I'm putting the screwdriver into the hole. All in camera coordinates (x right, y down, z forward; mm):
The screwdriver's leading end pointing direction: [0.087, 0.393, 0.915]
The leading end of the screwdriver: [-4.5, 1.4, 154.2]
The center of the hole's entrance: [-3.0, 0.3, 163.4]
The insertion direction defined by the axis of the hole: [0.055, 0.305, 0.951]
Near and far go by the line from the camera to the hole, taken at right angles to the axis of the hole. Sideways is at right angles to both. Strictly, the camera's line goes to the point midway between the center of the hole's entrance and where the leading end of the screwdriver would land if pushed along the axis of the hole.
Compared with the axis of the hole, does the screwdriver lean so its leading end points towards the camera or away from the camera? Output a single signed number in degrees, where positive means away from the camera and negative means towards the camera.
-6
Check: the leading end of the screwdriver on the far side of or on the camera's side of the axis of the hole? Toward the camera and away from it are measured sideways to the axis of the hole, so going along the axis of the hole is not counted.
camera's side
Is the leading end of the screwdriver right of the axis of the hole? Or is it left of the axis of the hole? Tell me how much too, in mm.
1.9 mm left
